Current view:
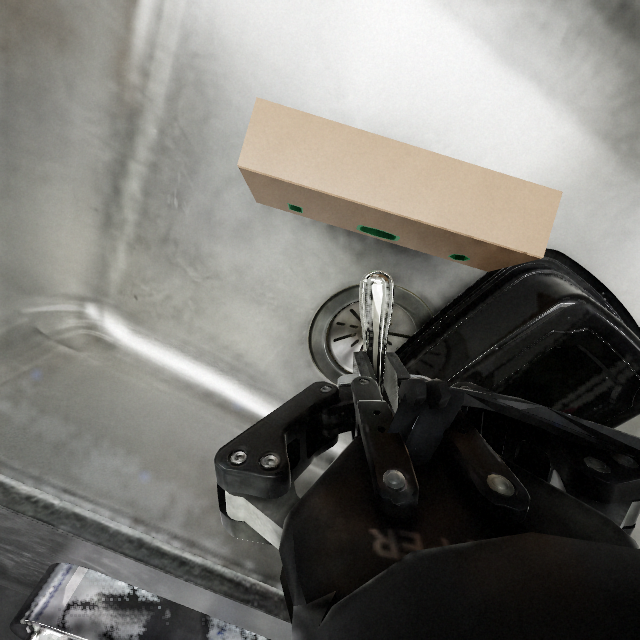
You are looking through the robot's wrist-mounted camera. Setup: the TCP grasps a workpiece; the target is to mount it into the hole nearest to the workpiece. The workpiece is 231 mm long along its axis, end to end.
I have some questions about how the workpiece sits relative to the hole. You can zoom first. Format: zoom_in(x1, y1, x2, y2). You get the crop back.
zoom_in(250, 180, 450, 380)
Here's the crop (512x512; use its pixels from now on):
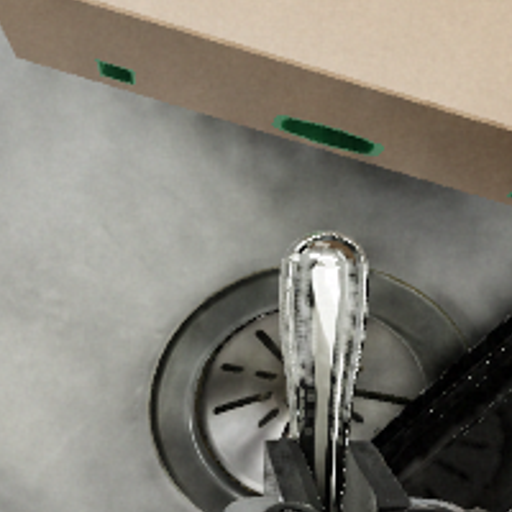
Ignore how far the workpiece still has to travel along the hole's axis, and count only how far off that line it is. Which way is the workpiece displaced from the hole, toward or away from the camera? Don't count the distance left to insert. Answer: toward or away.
away
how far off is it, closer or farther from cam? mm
farther, 4.1 mm
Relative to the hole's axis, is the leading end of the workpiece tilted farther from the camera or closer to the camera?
closer
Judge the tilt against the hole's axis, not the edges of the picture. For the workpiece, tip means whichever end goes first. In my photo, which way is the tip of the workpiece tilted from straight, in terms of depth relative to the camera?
Toward the camera
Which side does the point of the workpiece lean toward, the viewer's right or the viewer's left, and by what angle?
The viewer's left, 14.8°
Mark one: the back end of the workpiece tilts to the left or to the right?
right
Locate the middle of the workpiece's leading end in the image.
(325, 230)
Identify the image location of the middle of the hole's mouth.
(327, 136)
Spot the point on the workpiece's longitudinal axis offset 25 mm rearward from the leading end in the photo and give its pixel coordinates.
(322, 336)
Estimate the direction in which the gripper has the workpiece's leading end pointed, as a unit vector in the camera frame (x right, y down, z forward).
[0.01, -0.99, -0.11]
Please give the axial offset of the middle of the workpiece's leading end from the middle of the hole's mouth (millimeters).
20.0
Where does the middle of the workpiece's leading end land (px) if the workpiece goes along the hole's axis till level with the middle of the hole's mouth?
(349, 148)
